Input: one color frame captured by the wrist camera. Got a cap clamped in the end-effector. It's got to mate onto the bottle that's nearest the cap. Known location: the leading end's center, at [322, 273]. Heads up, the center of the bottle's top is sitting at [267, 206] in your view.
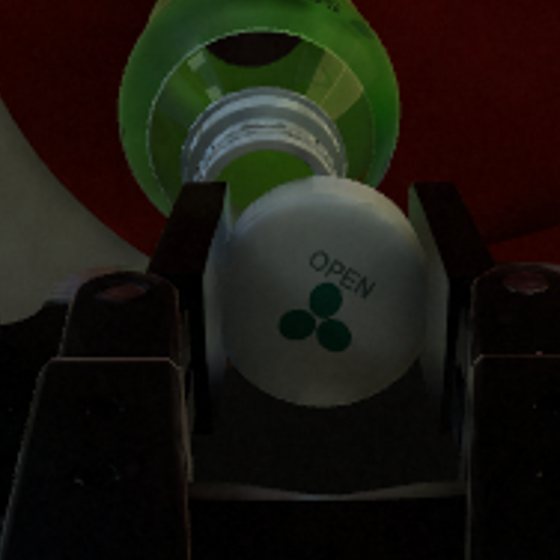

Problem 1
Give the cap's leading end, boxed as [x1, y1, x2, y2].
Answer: [221, 174, 423, 368]
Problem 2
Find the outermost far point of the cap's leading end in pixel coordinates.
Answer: [334, 367]
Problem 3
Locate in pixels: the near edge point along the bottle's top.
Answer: [257, 138]
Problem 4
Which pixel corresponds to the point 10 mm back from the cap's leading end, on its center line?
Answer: [322, 291]
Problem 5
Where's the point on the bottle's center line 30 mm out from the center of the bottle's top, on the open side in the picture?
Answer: [273, 281]
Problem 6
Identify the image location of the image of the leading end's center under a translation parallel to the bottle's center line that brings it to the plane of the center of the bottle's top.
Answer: [308, 204]
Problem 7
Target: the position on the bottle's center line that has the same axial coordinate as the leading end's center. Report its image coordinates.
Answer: [273, 275]
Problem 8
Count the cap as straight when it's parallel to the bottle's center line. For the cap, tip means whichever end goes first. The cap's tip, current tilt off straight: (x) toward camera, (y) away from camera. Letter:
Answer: y
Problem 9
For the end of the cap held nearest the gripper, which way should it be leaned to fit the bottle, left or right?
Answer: right
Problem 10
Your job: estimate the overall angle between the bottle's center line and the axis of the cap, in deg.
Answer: 13
